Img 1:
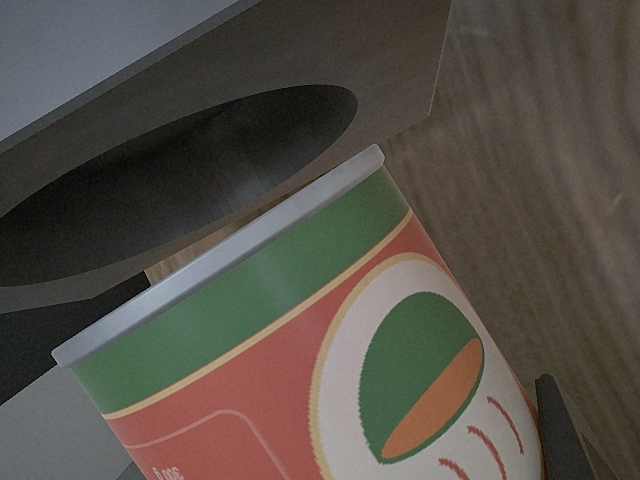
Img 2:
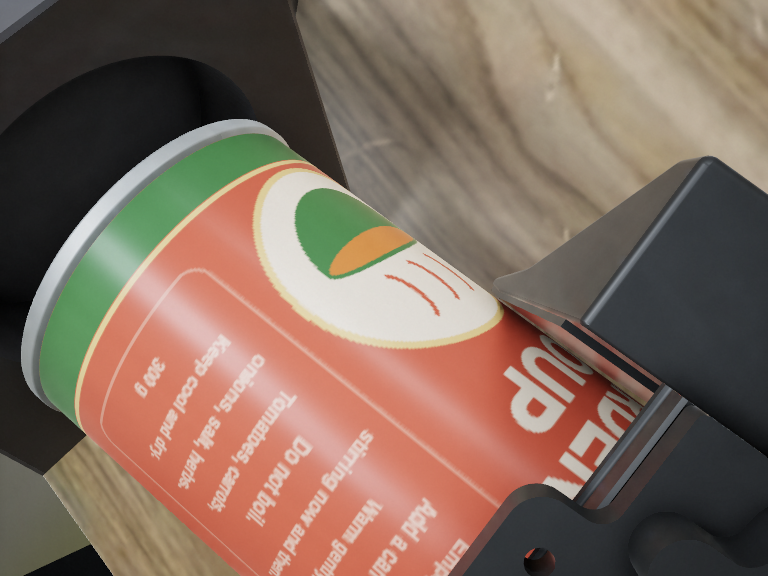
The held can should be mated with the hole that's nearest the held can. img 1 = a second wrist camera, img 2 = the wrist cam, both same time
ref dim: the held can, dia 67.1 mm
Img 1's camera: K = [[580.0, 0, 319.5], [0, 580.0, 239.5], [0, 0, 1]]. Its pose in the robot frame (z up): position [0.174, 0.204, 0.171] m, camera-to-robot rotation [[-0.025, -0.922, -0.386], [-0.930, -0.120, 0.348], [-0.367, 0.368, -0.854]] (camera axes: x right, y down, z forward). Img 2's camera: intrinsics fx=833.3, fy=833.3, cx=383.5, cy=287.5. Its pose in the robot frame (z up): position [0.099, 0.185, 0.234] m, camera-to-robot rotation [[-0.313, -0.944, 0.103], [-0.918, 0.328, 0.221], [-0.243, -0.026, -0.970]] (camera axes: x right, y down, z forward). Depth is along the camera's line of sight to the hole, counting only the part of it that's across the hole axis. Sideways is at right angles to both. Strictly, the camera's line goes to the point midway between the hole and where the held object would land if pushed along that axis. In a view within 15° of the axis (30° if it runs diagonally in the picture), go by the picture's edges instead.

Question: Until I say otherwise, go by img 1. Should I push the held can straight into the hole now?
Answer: Not yet. Tilt the held can's tail end 7 degrees left and 8 degrees closer to the camera, pivoting on its leading end. Shift the held can 2.4 mm left and 7.4 mm closer to the camera. Then slide it straight in.
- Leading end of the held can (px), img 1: (220, 242)
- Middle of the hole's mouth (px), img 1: (182, 196)
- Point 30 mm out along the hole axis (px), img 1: (260, 353)
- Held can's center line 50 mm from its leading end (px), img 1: (365, 460)
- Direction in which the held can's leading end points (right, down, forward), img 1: [-0.54, -0.84, -0.08]
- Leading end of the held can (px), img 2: (168, 267)
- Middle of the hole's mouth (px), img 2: (123, 221)
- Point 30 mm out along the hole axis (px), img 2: (221, 312)
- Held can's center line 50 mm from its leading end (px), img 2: (364, 427)
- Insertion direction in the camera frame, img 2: [-0.71, -0.57, 0.42]
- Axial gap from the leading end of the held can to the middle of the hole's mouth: 9.1 mm
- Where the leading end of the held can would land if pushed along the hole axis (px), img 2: (141, 242)
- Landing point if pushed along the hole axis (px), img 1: (199, 199)
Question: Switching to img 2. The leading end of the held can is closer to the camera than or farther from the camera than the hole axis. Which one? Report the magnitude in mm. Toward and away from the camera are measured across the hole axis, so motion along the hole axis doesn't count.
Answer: Farther, 7.8 mm
